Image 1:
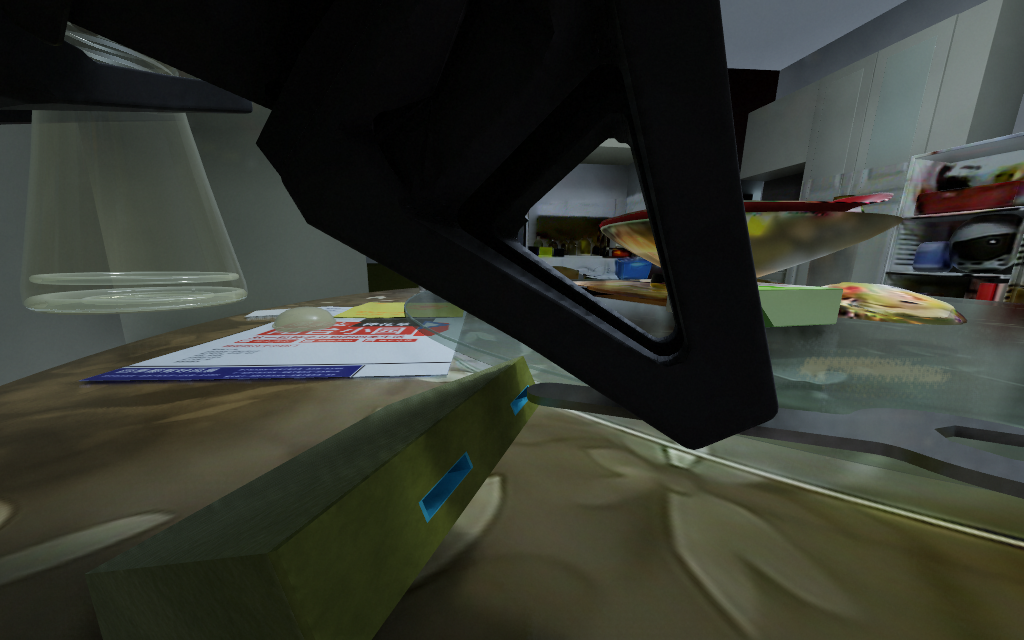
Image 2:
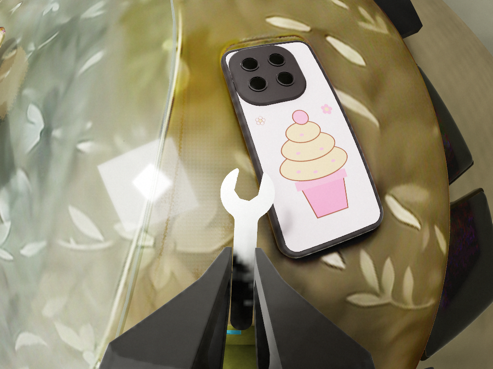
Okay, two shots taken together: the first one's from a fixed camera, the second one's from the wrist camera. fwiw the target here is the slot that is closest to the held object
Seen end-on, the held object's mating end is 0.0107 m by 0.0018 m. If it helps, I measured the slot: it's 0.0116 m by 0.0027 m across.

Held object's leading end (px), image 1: (528, 390)
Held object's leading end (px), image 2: (240, 329)
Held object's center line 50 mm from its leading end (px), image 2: (245, 229)
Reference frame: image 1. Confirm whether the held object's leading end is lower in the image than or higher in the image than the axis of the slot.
Higher
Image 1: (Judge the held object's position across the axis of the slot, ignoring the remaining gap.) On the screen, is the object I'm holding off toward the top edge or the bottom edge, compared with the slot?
top
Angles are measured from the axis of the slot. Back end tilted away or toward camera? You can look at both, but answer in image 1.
away
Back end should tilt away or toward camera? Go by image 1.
toward
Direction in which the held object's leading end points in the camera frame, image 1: [-0.92, -0.03, 0.40]
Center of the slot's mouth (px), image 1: (522, 399)
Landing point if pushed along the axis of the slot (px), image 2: (240, 336)
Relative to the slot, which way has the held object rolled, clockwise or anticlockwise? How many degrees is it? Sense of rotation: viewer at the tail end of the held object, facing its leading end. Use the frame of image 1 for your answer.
Clockwise, 4 degrees
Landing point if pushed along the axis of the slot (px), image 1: (507, 397)
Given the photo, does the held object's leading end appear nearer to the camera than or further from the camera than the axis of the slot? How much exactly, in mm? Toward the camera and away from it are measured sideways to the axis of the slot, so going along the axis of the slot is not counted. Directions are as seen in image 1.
Nearer, 6.8 mm
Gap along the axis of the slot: 5.6 mm
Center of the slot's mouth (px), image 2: (228, 332)
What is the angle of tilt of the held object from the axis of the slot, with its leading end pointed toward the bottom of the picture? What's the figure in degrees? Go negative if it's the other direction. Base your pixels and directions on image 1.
-22
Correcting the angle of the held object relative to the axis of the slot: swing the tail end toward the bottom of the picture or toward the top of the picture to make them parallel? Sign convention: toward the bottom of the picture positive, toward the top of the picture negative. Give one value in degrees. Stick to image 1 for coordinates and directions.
-22
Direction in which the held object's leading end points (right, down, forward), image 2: [-0.04, 0.99, -0.16]
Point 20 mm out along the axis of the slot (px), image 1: (598, 375)
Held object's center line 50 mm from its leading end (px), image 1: (820, 427)
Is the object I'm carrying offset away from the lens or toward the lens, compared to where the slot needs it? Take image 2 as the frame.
It's offset toward the lens.
